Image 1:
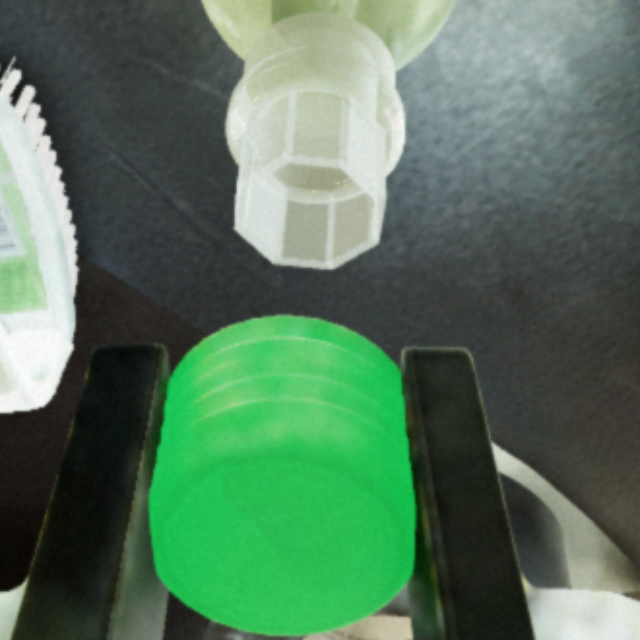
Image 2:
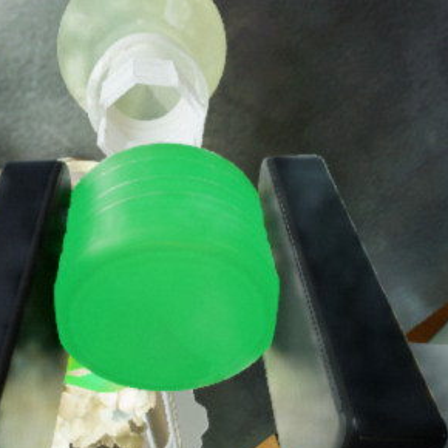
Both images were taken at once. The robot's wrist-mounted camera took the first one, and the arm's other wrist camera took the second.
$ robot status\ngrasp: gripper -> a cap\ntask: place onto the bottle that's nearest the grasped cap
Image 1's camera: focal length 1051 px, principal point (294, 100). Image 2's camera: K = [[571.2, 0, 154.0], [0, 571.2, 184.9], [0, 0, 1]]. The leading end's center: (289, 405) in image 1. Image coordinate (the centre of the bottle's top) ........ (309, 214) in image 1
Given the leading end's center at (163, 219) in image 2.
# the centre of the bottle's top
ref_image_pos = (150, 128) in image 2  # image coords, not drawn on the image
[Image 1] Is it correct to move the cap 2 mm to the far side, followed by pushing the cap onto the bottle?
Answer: No. Swing the cap's rear end 10° to the far side, pivoting on its leading end. Then make that move, and guide it straight on.
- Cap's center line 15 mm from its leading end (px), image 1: (282, 522)
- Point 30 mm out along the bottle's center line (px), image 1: (294, 406)
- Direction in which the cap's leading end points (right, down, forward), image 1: [0.03, -0.44, 0.90]
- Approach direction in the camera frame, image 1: [0.06, -0.58, 0.81]
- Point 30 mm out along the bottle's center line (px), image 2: (159, 204)
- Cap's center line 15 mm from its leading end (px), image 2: (166, 304)
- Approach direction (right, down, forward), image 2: [-0.04, -0.42, 0.91]
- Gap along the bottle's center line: 31 mm
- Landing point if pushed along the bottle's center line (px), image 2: (153, 137)
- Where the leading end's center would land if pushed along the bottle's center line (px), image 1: (305, 204)
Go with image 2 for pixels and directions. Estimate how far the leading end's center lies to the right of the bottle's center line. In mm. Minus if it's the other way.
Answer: 0
